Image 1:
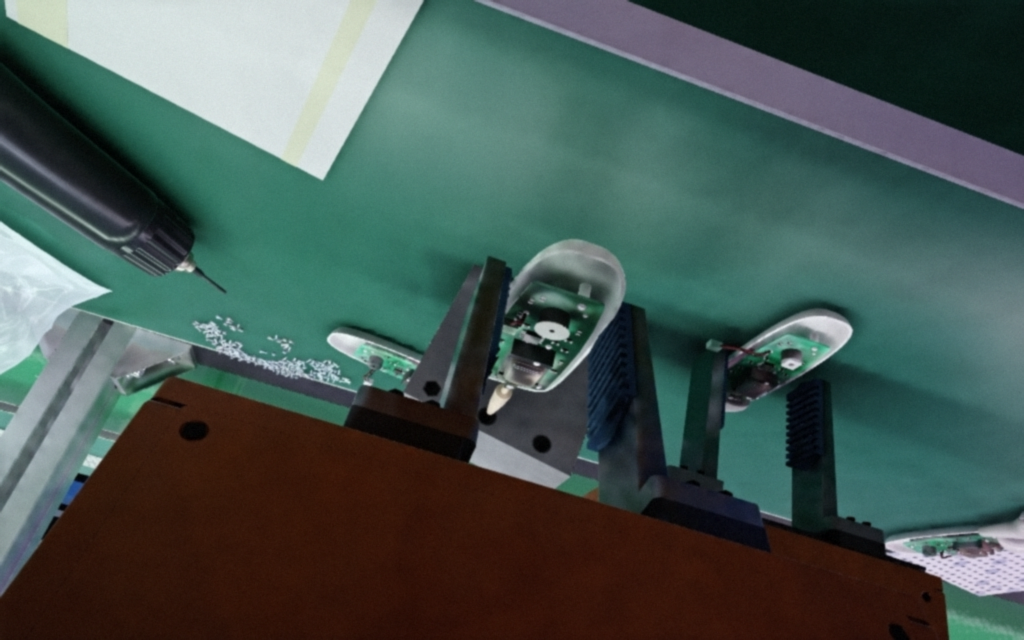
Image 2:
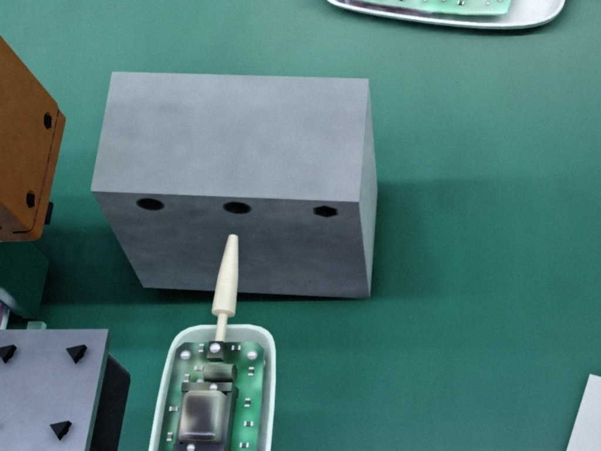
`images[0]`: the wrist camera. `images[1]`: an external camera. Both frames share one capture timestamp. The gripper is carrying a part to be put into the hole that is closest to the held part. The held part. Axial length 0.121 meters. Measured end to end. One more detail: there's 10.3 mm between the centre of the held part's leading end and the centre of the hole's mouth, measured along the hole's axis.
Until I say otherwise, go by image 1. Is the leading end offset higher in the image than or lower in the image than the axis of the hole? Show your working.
Leading end at (489,411), hole at (487,416)
Gap along the axis ≈ 10.3 mm
Pushed straight in, it lands at (484,419)
Its miss has a component of 3.7 px toward the bottom of the picture
Scale that way ≈ 2.2 px/mm
Offset = 3.7 / 2.2 = 1.7 mm
Answer: Lower

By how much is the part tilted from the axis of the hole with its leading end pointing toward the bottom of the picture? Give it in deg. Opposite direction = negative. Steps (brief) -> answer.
Leading end at (489,411)
50 mm back along its center line: (521,365)
If it were straight, that would be at (521,365)
The difference has a component of 0.4 px toward the bottom of the picture
At about 2.58 px/mm, that's 0.4 / 2.58 = 0.2 mm
Its tail end leans asin(0.2 / 50) = 0° that way
Answer: 0
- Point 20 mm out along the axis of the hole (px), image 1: (497,400)
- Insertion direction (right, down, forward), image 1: [-0.25, 0.45, 0.86]
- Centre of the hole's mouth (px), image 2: (237,207)
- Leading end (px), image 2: (233,236)
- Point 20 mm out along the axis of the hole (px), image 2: (229,268)
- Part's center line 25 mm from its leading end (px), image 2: (223,315)
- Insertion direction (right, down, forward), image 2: [0.09, -0.90, 0.42]
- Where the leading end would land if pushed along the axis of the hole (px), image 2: (237,205)

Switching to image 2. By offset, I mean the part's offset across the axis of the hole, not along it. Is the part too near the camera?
Yes

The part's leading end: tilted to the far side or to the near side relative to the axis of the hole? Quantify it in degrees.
0°
